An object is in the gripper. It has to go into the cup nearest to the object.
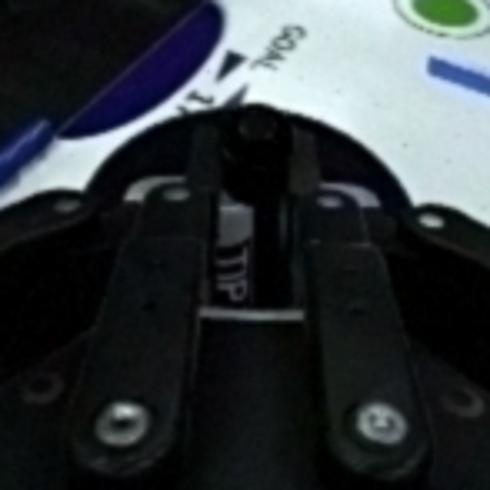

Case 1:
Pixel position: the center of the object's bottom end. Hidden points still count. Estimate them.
[251, 179]

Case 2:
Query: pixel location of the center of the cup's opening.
[251, 216]

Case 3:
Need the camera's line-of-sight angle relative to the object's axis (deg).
25°

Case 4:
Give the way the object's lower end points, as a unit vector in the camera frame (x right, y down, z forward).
[-0.06, 0.47, 0.88]

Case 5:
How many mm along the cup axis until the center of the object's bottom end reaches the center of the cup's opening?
4.9 mm

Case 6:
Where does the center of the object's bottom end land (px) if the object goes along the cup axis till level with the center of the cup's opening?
[250, 191]

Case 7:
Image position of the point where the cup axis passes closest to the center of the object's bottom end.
[252, 204]

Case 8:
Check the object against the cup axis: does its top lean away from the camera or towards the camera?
towards

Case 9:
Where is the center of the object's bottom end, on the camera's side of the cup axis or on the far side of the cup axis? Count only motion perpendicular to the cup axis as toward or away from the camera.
far side

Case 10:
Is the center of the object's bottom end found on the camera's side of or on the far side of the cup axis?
far side
